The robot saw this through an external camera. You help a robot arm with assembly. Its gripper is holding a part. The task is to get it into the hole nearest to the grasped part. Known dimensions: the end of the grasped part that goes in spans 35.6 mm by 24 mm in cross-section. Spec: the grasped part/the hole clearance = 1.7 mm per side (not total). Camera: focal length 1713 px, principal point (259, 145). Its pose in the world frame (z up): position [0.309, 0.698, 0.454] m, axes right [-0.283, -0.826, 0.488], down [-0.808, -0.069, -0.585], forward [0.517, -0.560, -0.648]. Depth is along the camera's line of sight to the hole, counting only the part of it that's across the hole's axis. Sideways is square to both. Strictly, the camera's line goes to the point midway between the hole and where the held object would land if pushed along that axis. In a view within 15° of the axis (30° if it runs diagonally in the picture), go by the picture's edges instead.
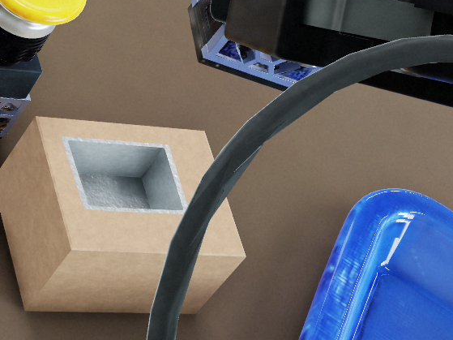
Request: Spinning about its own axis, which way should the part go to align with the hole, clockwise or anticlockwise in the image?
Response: It should go anticlockwise.
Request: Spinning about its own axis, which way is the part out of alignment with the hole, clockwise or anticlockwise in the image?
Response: It's out clockwise.
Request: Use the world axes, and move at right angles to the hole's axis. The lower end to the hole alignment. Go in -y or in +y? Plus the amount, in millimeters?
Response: 22.3 mm -y
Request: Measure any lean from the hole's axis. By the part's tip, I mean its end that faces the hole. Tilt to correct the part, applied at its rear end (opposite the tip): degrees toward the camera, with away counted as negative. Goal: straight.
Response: 5°
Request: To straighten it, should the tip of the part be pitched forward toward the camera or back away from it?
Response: The tip should be pitched back away from the camera.
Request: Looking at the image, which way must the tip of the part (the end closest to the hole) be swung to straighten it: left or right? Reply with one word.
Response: right
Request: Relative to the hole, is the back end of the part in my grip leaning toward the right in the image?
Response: Yes
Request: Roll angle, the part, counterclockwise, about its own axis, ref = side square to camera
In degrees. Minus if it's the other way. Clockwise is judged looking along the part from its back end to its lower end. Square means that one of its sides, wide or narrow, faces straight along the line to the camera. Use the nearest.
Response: 34
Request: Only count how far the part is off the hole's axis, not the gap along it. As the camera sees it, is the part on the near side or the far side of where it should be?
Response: the near side
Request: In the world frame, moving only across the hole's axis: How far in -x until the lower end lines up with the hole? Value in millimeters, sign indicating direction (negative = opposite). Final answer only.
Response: -30.5
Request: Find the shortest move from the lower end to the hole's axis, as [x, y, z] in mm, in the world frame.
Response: [30.5, -22.3, 0.0]
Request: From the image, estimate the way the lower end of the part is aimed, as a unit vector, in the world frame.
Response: [-0.03, 0.08, -1.00]
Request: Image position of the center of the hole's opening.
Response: (126, 176)
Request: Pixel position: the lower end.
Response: (240, 53)
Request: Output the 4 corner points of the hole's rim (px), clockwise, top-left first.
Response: (67, 140), (164, 147), (184, 211), (86, 205)
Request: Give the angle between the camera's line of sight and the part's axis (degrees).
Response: 56
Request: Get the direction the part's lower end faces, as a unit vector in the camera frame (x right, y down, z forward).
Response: [-0.55, 0.60, 0.58]
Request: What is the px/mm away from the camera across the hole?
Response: 2.0
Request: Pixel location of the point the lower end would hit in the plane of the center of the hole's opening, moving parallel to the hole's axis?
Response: (90, 247)
